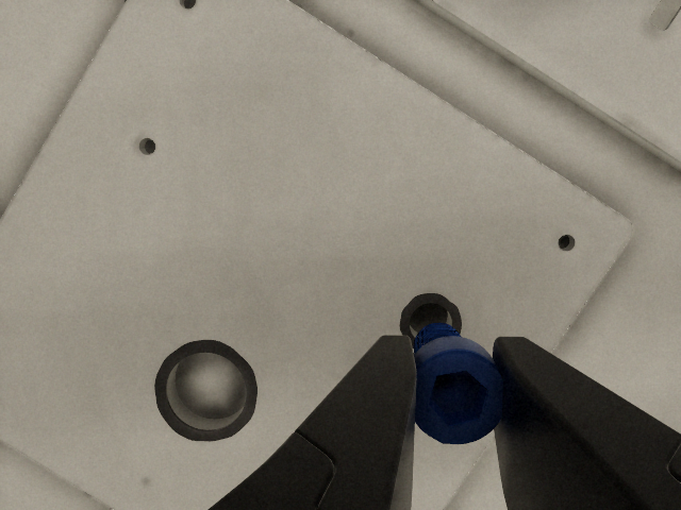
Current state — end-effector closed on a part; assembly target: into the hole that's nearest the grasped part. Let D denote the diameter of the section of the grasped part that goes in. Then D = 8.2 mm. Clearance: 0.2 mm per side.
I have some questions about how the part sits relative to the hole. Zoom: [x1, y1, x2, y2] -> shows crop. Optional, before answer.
[350, 220, 530, 400]
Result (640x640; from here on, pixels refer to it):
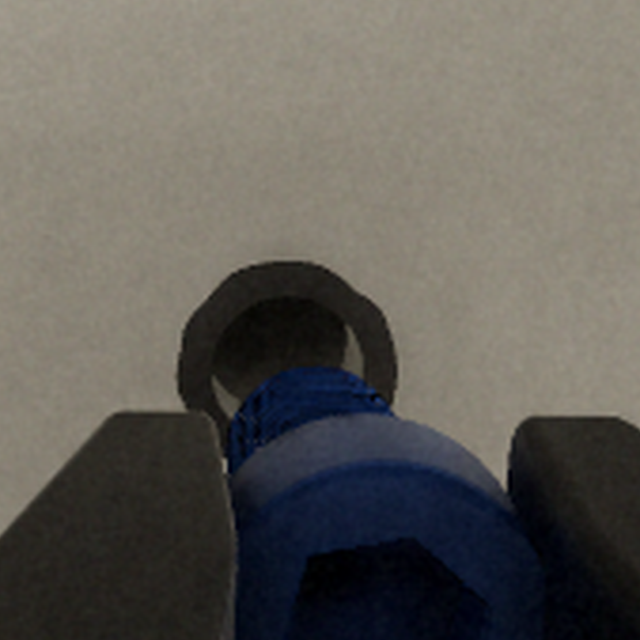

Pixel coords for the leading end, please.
[312, 449]

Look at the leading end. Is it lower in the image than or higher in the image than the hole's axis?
higher

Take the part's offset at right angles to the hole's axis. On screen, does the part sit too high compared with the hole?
Yes

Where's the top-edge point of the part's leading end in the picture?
[313, 361]

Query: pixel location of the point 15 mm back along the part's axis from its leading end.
[344, 534]

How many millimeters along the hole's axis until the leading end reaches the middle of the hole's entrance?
Can't tell exactly when looking along the axis: probably 20 to 38 mm. A side view would settle it.

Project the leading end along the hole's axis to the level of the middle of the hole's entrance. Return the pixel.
[262, 315]

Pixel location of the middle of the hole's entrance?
[287, 371]

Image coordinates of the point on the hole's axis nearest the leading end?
[343, 519]

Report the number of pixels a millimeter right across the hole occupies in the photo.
17.3

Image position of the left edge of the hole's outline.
[210, 370]
